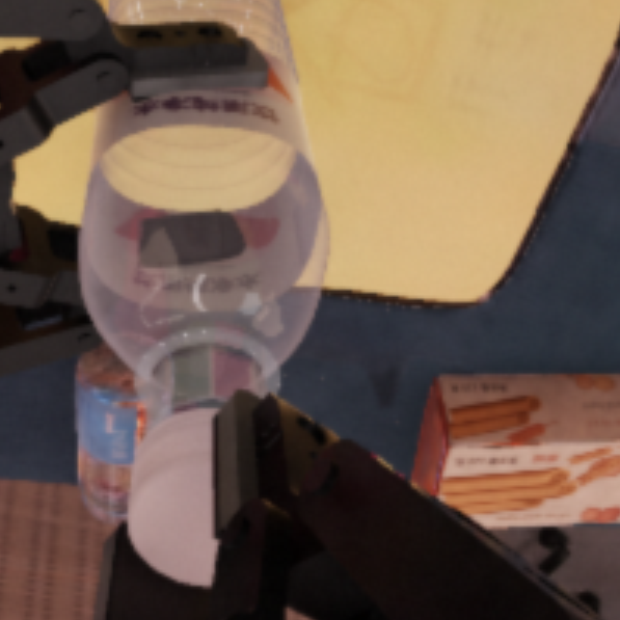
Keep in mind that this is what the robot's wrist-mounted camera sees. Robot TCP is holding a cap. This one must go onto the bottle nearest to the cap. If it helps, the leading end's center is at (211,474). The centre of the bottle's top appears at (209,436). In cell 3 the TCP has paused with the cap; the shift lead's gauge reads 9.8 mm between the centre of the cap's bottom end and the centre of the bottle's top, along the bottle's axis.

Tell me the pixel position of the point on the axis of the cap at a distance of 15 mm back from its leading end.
(211,521)
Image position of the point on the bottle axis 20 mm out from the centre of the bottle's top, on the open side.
(211,516)
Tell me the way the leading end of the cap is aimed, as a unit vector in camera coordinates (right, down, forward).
[0.04, -0.58, 0.81]
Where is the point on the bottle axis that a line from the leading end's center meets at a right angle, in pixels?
(210,474)
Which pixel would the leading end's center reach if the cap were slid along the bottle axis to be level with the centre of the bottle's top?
(210,436)
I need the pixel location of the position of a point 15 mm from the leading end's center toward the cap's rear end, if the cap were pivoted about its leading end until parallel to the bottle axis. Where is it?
(213,536)
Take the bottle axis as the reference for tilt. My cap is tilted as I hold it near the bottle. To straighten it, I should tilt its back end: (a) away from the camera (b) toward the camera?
a
